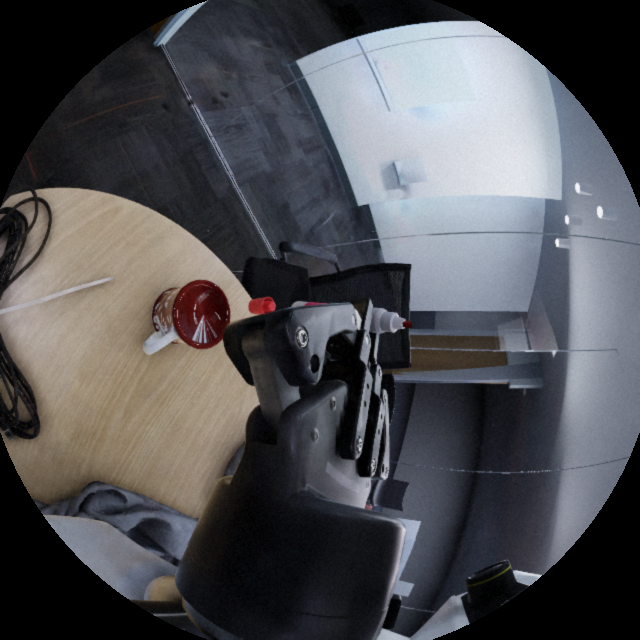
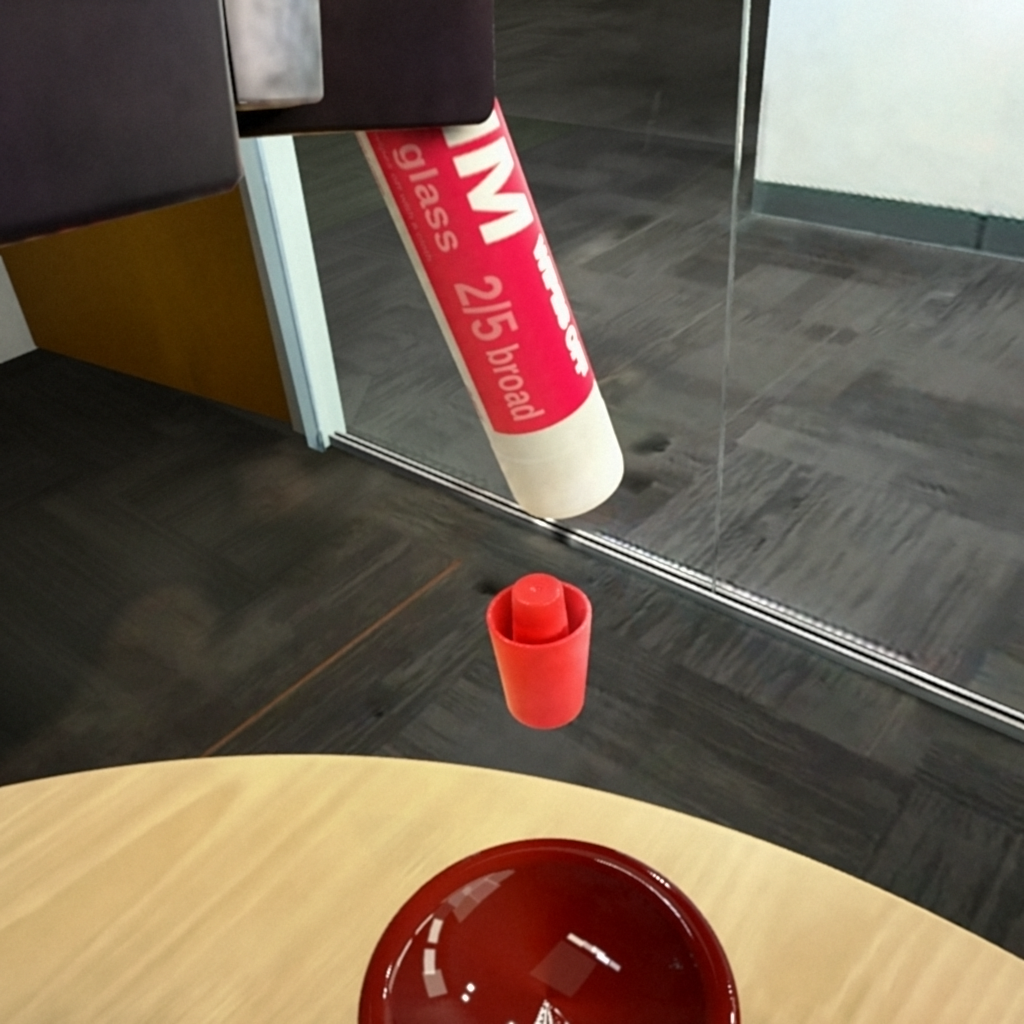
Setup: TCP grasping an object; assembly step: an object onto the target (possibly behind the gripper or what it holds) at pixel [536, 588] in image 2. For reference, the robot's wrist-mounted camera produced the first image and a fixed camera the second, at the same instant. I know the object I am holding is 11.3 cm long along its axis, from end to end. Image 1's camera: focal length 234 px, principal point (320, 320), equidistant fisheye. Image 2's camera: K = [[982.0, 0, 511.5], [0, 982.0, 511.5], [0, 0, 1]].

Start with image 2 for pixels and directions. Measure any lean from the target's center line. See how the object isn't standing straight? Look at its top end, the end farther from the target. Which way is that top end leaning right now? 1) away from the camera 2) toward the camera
2
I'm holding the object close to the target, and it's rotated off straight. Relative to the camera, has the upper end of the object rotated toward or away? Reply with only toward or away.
toward
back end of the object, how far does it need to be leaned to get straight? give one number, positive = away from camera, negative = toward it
+7°
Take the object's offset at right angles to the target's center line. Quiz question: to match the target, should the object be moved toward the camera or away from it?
Away from it
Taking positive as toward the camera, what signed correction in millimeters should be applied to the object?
-5 mm
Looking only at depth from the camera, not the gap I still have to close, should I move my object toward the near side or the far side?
Toward the far side.
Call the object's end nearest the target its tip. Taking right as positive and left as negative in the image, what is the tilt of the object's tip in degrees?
15°
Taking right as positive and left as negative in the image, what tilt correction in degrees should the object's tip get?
-15°
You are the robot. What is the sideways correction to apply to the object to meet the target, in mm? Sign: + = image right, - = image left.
-7 mm
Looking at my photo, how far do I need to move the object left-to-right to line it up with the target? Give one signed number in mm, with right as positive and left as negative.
-7 mm
